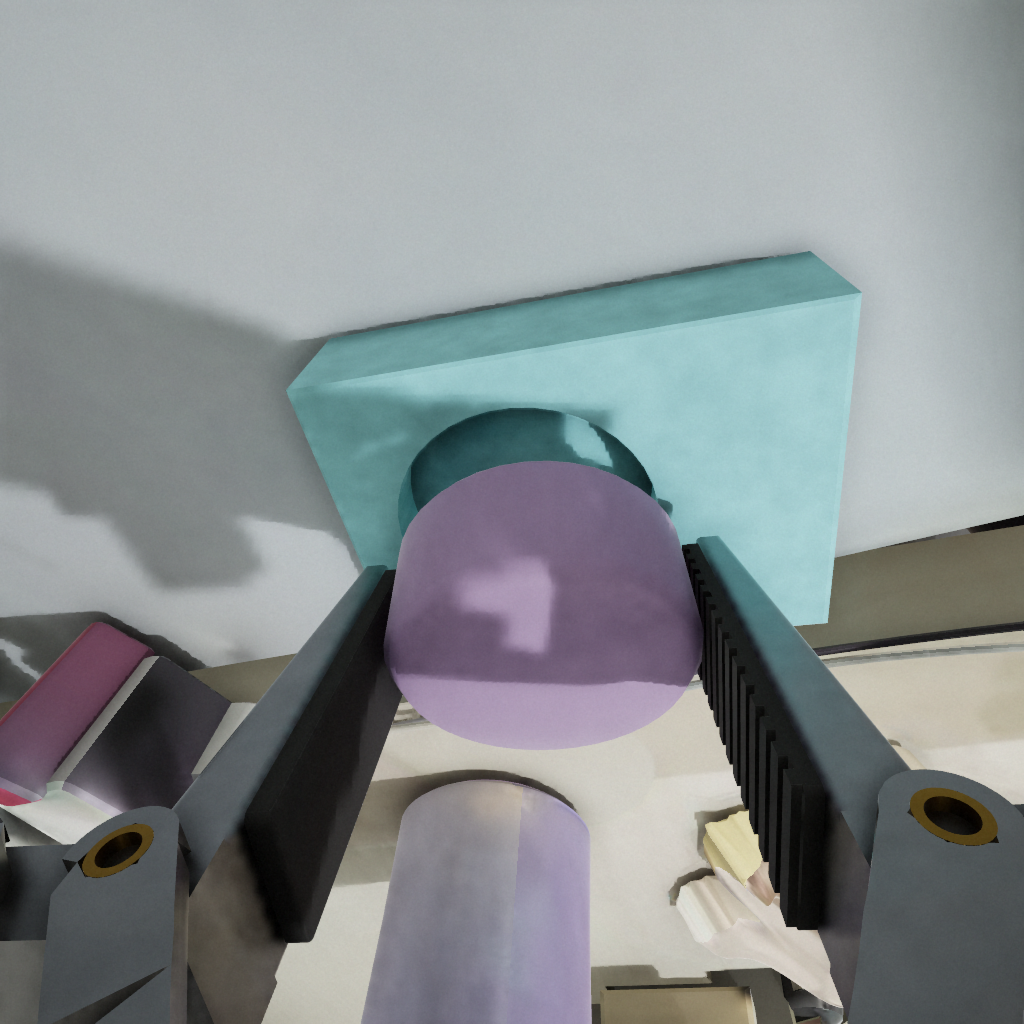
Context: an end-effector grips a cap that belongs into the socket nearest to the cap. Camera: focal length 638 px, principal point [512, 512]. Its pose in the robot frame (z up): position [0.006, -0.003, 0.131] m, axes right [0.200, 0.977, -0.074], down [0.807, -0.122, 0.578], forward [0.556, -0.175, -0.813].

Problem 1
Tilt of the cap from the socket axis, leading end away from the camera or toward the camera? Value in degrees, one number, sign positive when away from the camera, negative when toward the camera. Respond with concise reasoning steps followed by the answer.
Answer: If it were straight, the cap would be seen about 40° from end-on
It's seen about 48° from end-on
Its rear end leans 48 - 40 = 8° away from the camera, so its leading end points toward the camera
Answer: -8

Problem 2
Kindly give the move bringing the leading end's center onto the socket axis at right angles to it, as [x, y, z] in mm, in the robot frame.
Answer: [-0.9, -3.1, 0.0]

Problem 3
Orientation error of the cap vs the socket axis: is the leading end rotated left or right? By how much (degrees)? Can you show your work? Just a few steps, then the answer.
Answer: Leading end at [539, 565]
20 mm back along its center line: [542, 648]
If it were straight, that would be at [534, 638]
The difference has a component of 9.2 px right
At about 5.61 px/mm, that's 9.2 / 5.61 = 1.6 mm
Its rear end leans asin(1.6 / 20) = 5° that way, so its leading end points left
Answer: Left, 5°

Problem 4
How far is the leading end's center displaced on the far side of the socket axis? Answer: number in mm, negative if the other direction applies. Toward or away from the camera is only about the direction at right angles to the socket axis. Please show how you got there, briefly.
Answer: Leading end at [539, 565], socket at [526, 525]
Gap along the axis ≈ 12.9 mm
Pushed straight in, it lands at [541, 527]
Its miss has a component of 0.3 px away from the camera
Scale that way ≈ 3.66 px/mm
Offset = 0.3 / 3.66 = 0.1 mm
Answer: 0.1

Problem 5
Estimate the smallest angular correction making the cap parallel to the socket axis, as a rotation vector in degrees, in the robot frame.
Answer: [3, -8, 0]

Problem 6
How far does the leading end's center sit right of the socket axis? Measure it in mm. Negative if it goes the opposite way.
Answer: 3.2

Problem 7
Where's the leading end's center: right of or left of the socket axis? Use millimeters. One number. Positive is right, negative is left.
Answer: 3.2

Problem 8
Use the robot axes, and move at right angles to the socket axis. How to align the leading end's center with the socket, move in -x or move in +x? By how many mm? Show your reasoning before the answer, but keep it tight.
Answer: Move right ≈ -3.2 mm, along [0.24, 0.97, 0.00]
Move away from the camera ≈ -0.1 mm, along [0.97, -0.24, 0.00]
x: -3.2 × 0.24 + -0.1 × 0.97 = -0.9 mm
Answer: -x, 0.9 mm

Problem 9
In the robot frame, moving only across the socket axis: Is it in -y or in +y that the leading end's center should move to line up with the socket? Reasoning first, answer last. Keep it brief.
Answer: Move right ≈ -3.2 mm, along [0.24, 0.97, 0.00]
Move away from the camera ≈ -0.1 mm, along [0.97, -0.24, 0.00]
y: -3.2 × 0.97 + -0.1 × -0.24 = -3.1 mm
Answer: -y
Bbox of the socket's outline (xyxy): [399, 407, 658, 618]
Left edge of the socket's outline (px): [398, 515]
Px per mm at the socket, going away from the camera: 3.7
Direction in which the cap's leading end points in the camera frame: [0.00, -0.68, 0.73]
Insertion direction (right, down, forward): [0.07, -0.58, 0.81]
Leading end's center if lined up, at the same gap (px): [523, 563]
